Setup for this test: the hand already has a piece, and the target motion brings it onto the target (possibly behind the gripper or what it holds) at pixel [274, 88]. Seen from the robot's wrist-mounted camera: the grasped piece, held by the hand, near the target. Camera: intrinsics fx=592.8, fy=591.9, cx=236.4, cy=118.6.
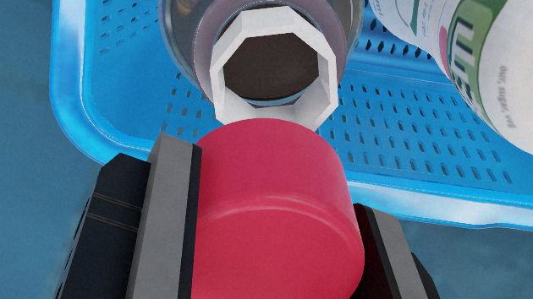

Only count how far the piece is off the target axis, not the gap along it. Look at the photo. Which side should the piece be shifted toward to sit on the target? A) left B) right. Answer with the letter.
B
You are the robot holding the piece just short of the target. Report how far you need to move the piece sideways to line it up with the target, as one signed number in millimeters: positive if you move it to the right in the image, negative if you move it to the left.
+4.6 mm
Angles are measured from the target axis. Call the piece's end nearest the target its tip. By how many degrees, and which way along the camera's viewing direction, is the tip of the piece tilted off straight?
11.5° toward the camera
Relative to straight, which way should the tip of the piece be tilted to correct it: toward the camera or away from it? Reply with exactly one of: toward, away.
away
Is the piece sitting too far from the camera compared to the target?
Yes
